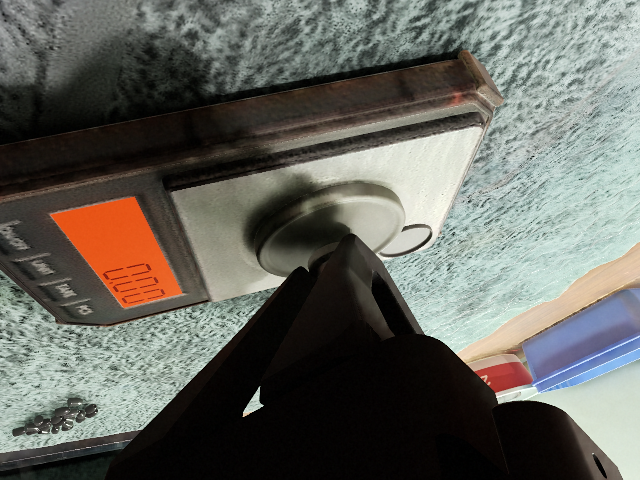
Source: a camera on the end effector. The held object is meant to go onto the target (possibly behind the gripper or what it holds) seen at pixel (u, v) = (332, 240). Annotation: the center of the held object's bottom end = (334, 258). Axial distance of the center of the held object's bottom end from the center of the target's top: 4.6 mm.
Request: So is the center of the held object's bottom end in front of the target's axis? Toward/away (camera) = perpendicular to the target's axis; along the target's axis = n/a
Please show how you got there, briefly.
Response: Leading end at (334, 258), target at (332, 240)
Gap along the axis ≈ 4.6 mm
Pushed straight on, it lands at (330, 244)
Its miss has a component of 3.9 px away from the viewer
Scale that way ≈ 1.49 px/mm
Offset = 3.9 / 1.49 = 2.6 mm
So: No
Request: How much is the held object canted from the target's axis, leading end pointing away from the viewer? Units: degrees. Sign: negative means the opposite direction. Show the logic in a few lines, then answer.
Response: If it were straight, the held object would be seen about 65° from end-on
It's seen about 57° from end-on
Its back end leans 65 - 57 = 8° toward the viewer, so its leading end points away from the viewer
So: 8
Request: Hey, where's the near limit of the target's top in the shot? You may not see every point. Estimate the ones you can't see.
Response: (319, 202)
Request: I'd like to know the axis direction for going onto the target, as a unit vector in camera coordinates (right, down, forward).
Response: [-0.27, -0.85, 0.45]
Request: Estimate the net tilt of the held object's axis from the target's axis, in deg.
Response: 8°
